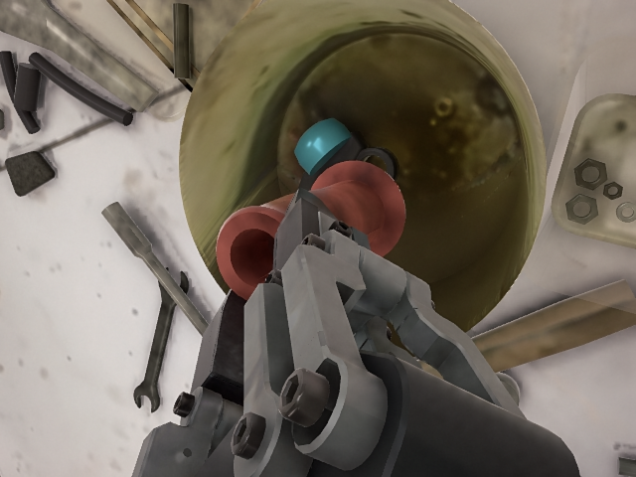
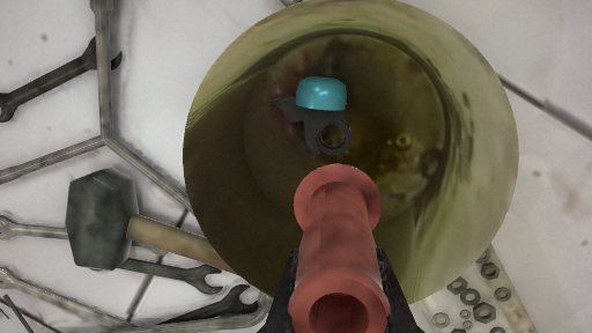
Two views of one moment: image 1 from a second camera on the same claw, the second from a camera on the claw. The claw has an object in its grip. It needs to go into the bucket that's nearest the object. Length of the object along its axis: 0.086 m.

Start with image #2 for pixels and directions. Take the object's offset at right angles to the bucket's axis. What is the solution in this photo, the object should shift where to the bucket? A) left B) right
B

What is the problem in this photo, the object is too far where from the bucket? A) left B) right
A

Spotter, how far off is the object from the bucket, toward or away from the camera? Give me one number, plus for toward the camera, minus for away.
-14.5 mm
